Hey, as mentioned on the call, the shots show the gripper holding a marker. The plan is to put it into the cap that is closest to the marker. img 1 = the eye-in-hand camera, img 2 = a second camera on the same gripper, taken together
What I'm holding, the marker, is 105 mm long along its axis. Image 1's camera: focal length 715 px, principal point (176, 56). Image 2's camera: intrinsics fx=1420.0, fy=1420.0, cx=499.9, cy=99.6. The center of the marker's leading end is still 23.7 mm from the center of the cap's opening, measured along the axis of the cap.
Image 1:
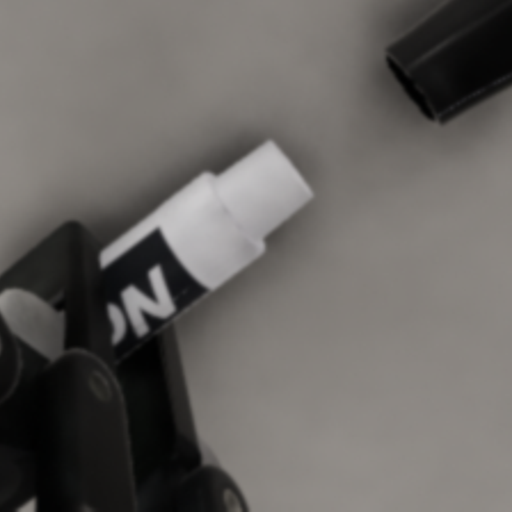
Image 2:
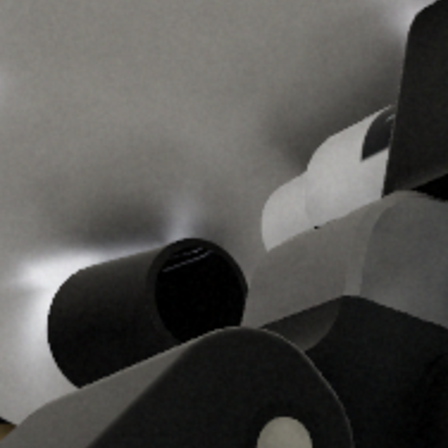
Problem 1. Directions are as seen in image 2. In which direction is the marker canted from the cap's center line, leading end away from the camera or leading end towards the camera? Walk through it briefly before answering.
Leading end at (305, 231)
10 mm back along its center line: (354, 209)
If it were straight, that would be at (359, 210)
The difference has a component of 4.1 px towards the camera
At about 6.66 px/mm, that's 4.1 / 6.66 = 0.6 mm
Its back end leans asin(0.6 / 10) = 3° that way, so its leading end points away from the camera
Answer: Away
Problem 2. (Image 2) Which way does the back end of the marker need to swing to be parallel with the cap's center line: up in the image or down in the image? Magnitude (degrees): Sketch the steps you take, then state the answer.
Leading end at (305, 231)
10 mm back along its center line: (354, 209)
If it were straight, that would be at (359, 210)
The difference has a component of 2.8 px up in the image
At about 8.94 px/mm, that's 2.8 / 8.94 = 0.3 mm
Its back end leans asin(0.3 / 10) = 2° that way, so its leading end points down in the image
Answer: Down, 2 degrees
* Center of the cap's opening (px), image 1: (410, 88)
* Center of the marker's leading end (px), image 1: (291, 168)
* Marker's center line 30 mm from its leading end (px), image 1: (155, 270)
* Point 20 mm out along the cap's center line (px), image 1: (308, 155)
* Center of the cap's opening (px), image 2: (200, 297)
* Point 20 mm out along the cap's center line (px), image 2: (294, 262)
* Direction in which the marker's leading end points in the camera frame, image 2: [-0.65, 0.31, 0.70]
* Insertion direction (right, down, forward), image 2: [-0.70, 0.30, 0.65]
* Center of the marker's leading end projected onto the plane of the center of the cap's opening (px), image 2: (193, 275)
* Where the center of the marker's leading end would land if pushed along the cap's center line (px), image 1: (408, 90)
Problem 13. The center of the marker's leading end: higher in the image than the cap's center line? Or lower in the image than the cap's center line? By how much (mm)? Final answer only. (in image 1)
Lower, 0.2 mm
